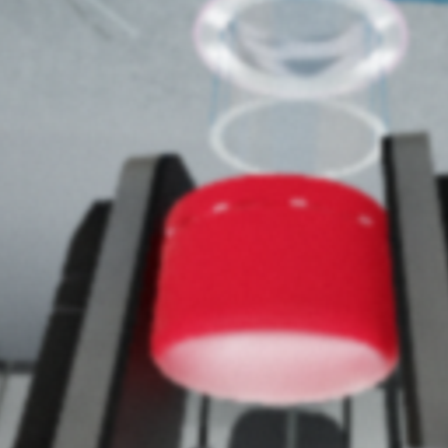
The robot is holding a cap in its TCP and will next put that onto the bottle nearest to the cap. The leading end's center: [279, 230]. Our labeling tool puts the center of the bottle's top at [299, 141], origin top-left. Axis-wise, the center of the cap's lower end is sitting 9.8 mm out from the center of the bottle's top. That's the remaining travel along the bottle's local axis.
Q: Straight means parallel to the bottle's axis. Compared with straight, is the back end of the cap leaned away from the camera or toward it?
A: Toward the camera
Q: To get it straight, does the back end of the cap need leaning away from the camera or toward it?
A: Away from the camera
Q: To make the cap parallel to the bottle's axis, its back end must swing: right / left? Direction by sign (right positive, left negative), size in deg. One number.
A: -1
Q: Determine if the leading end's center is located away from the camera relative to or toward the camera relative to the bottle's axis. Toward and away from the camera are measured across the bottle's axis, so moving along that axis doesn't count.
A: Away
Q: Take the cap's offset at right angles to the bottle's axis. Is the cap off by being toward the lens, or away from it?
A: Away from the lens, 6.7 mm.
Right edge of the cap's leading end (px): [391, 232]
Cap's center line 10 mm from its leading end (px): [277, 308]
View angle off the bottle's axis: 63°
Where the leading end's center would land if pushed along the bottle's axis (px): [281, 162]
